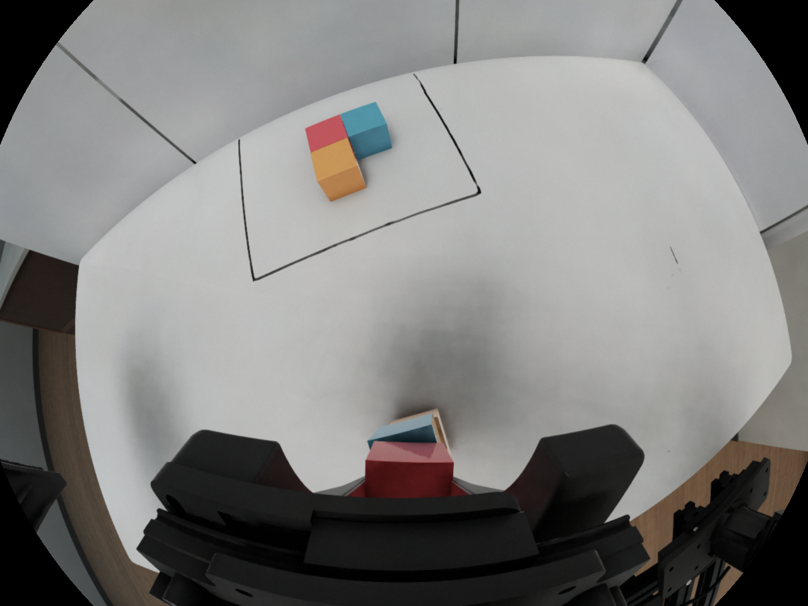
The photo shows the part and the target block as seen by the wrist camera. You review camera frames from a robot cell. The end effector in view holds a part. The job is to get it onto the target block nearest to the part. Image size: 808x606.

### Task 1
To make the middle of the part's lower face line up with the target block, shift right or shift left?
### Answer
left
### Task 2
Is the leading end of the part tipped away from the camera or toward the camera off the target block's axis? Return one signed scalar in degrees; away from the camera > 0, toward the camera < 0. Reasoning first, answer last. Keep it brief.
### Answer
Leading end at [407, 474]
30 mm back along its center line: [408, 493]
If it were straight, that would be at [401, 495]
The difference has a component of 3.1 px toward the camera
At about 1.74 px/mm, that's 3.1 / 1.74 = 1.8 mm
Its back end leans asin(1.8 / 30) = 3° that way, so its leading end points away from the camera
Answer: 3
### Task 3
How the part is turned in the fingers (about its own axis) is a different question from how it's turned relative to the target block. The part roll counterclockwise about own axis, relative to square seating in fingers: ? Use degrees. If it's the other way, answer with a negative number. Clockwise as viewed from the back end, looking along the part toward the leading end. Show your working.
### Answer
Across its leading end, its midline runs from [373, 472] to [441, 474]
Square in the fingers, that would run from [373, 473] to [441, 472]
So it's rolled about 2° clockwise
Answer: -2
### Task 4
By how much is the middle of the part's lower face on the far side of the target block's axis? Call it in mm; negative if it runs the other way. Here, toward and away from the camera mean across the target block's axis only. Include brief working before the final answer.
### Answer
Leading end at [407, 474], target block at [408, 463]
Gap along the axis ≈ 4.0 mm
Pushed straight on, it lands at [408, 471]
Its miss has a component of 7.9 px away from the camera
Scale that way ≈ 1.51 px/mm
Offset = 7.9 / 1.51 = 5.2 mm
Answer: 5.2
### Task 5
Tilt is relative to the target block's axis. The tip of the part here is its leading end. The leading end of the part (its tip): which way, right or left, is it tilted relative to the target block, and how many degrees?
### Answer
Left, 5°
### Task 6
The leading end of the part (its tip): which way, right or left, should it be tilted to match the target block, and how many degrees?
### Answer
Right, 5°
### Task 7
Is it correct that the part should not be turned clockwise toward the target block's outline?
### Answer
Yes
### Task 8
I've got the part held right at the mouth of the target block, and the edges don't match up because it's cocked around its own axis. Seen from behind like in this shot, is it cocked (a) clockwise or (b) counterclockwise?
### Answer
a
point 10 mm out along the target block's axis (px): [406, 469]
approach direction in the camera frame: [0.11, 0.19, 0.98]
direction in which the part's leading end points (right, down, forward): [0.01, 0.23, 0.97]
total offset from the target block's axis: 5.4 mm
